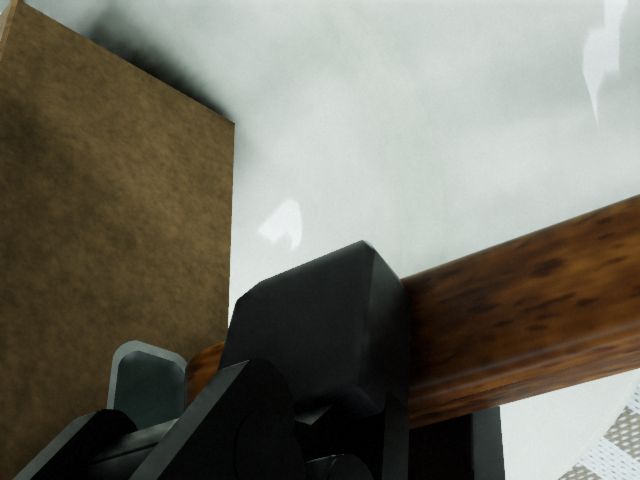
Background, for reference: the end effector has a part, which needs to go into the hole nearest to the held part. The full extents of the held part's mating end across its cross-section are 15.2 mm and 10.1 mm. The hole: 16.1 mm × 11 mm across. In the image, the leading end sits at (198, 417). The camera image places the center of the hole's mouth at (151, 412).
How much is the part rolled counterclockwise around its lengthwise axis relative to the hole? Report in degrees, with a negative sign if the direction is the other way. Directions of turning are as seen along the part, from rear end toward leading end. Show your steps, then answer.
Across its leading end, its midline runs from (197, 472) to (199, 365)
Matched to the hole, that would run from (195, 472) to (202, 366)
So it's rolled about 4° counterclockwise
So: 4
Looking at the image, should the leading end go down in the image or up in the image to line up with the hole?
Up
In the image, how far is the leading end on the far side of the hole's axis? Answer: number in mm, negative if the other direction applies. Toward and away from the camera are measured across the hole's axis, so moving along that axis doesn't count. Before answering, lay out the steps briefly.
Leading end at (198, 417), hole at (151, 412)
Gap along the axis ≈ 5.8 mm
Pushed straight in, it lands at (172, 429)
Its miss has a component of 12.0 px away from the camera
Scale that way ≈ 6.33 px/mm
Offset = 12.0 / 6.33 = 1.9 mm
So: 1.9
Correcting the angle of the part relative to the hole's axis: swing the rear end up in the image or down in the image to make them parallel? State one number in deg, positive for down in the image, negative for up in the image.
-7
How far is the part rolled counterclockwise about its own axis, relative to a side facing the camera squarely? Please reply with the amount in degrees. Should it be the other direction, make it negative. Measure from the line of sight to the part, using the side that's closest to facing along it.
-23
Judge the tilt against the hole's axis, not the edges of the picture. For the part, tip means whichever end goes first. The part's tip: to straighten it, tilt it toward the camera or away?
Away, by 8°.
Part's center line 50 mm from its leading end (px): (582, 300)
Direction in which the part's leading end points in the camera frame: [-0.81, 0.34, 0.49]
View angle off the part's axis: 48°
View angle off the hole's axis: 37°
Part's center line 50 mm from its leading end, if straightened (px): (536, 255)
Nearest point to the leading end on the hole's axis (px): (177, 399)
